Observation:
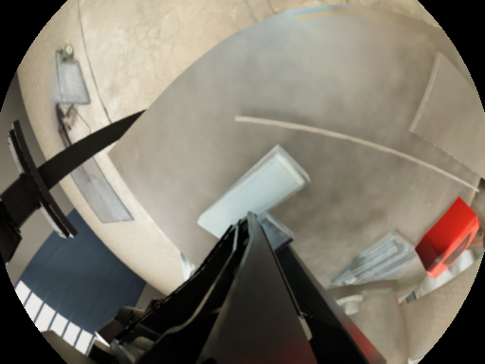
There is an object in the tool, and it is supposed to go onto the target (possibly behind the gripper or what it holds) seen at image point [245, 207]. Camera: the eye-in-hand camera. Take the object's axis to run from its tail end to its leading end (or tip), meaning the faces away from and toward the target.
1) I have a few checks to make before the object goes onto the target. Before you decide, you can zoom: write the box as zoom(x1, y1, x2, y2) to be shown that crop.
zoom(120, 130, 350, 360)
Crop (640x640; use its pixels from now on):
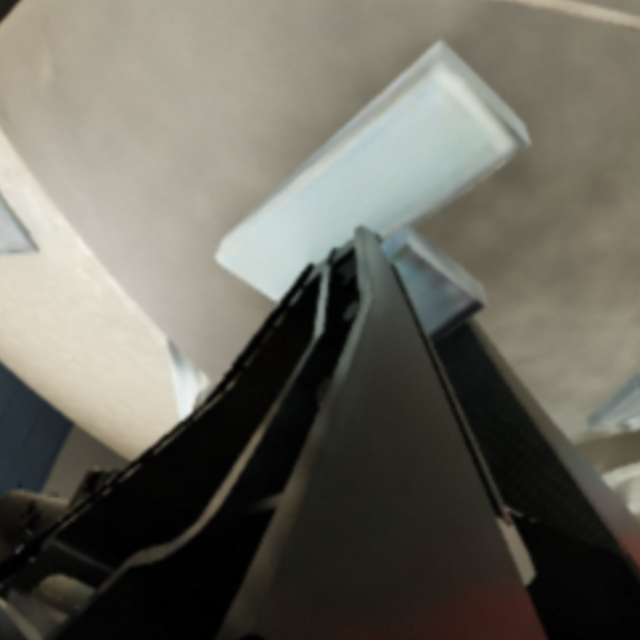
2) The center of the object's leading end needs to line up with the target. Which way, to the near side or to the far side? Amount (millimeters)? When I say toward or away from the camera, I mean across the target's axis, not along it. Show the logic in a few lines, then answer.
Leading end at x=321, y=351, target at x=349, y=214
Gap along the axis ≈ 9.8 mm
Pushed straight on, it lands at x=330, y=311
Its miss has a component of 97.6 px to the far side
Scale that way ≈ 3.57 px/mm
Offset = 97.6 / 3.57 = 27.3 mm
=> Near side, 27.3 mm
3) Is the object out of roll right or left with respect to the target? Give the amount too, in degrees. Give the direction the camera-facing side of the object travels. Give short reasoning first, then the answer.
Across its leading end, its midline runs from x=282, y=326 to x=357, y=373
Matched to the target, that would run from x=282, y=325 to x=357, y=373
So it's rolled about 1° left
=> Left, 1 degree
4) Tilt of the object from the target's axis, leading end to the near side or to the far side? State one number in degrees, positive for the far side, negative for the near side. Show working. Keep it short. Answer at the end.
If it were straight, the object would be seen about 59° from end-on
It's seen about 47° from end-on
Its tail end leans 59 - 47 = 12° to the near side, so its leading end points to the far side
=> 12
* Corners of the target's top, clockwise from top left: x=212, y=258, x=441, y=55, x=534, y=149, x=291, y=310
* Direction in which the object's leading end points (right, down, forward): [0.06, -0.38, 0.92]
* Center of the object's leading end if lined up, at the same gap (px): x=340, y=258
